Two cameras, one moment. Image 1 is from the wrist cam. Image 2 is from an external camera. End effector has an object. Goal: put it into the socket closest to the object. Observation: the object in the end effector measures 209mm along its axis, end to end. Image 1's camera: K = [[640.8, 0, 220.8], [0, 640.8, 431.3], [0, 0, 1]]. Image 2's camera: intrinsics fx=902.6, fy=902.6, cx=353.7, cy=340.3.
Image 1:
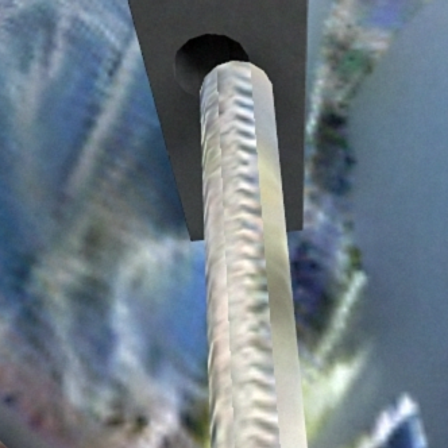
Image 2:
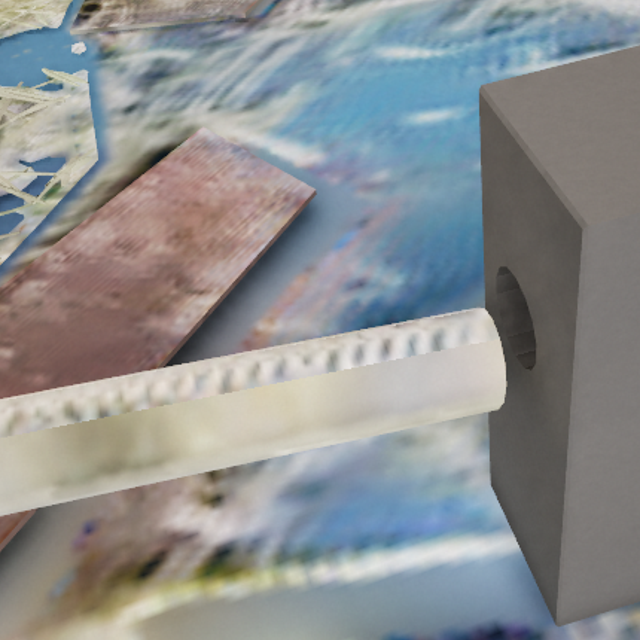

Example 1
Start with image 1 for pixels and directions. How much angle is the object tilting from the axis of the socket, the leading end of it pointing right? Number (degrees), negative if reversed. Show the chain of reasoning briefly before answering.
Leading end at (236, 94)
50 mm back along its center line: (246, 256)
If it were straight, that would be at (247, 271)
The difference has a component of 0.8 px left
At about 4.57 px/mm, that's 0.8 / 4.57 = 0.2 mm
Its tail end leans asin(0.2 / 50) = 0° that way
Answer: 0
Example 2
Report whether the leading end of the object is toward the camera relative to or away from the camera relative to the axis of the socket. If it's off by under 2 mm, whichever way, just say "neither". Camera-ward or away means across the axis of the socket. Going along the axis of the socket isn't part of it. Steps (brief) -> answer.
Image 1: leading end at (236, 94), socket at (211, 68)
Image 2: leading end at (489, 357), socket at (515, 318)
Let g be the gap along the axis, d the offset away from image 1's camera, and s the offset to the right in image 1
s ≈ 5.8 mm
In image 1 it looks 5.9 mm out along the axis: 0.68 g + 0.74 d - 0.02 s = 5.9
In image 2 it looks 6.2 mm out along the axis: 0.96 g + 0.2 d - 0.17 s = 6.2
Solving: g = 7.2 mm, d = 1.5 mm
Answer: neither
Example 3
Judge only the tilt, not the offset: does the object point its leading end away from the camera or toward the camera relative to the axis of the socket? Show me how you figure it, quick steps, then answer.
Leading end at (236, 94)
50 mm back along its center line: (246, 256)
If it were straight, that would be at (247, 271)
The difference has a component of 14.2 px toward the camera
At about 2.52 px/mm, that's 14.2 / 2.52 = 5.6 mm
Its tail end leans asin(5.6 / 50) = 6° that way, so its leading end points away from the camera
Answer: away
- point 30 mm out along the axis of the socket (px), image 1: (216, 168)
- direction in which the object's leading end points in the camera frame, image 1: [-0.03, -0.91, 0.41]
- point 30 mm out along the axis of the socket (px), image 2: (354, 363)
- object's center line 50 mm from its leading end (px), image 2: (204, 415)
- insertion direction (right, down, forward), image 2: [0.96, -0.26, 0.10]
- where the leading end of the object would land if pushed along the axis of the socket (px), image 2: (527, 347)
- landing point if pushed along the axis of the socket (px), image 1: (235, 71)
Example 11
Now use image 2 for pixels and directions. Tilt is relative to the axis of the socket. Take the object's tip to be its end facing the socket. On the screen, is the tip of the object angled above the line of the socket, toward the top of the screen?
No
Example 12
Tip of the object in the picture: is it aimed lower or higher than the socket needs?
lower
